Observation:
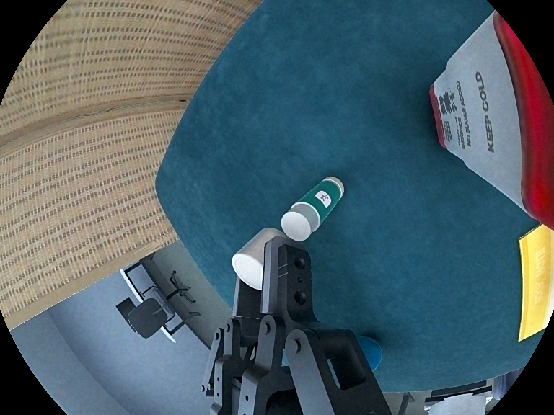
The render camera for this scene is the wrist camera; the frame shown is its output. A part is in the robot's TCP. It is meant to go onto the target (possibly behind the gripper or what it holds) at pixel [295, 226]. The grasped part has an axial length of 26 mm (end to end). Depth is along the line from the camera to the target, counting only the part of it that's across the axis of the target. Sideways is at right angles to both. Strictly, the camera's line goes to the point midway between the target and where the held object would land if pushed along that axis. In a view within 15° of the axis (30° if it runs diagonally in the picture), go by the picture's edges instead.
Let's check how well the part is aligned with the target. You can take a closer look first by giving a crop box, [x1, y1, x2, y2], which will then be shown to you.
[230, 200, 330, 300]
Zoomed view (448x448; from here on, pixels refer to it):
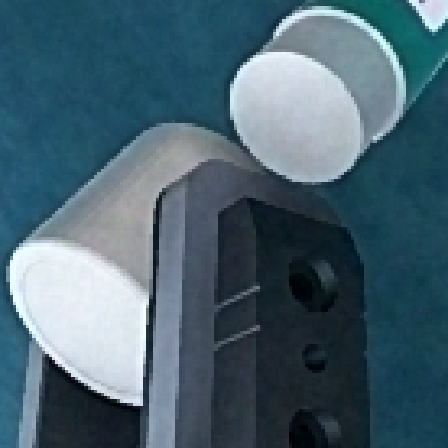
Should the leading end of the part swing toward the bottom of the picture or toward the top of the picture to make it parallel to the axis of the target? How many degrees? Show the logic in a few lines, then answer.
Leading end at (205, 203)
20 mm back along its center line: (119, 298)
If it were straight, that would be at (115, 290)
The difference has a component of 9.2 px toward the bottom of the picture
At about 8.47 px/mm, that's 9.2 / 8.47 = 1.1 mm
Its back end leans asin(1.1 / 20) = 3° that way, so its leading end points toward the top of the picture
Answer: Down, 3 deg
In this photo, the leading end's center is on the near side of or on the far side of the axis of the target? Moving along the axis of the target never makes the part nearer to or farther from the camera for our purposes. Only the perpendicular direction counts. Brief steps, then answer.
Leading end at (205, 203), target at (293, 119)
Gap along the axis ≈ 21.4 mm
Pushed straight on, it lands at (281, 129)
Its miss has a component of 14.9 px to the far side
Scale that way ≈ 5.12 px/mm
Offset = 14.9 / 5.12 = 2.9 mm
Answer: Far side
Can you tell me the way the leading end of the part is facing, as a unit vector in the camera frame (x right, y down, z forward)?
[0.50, -0.44, 0.75]
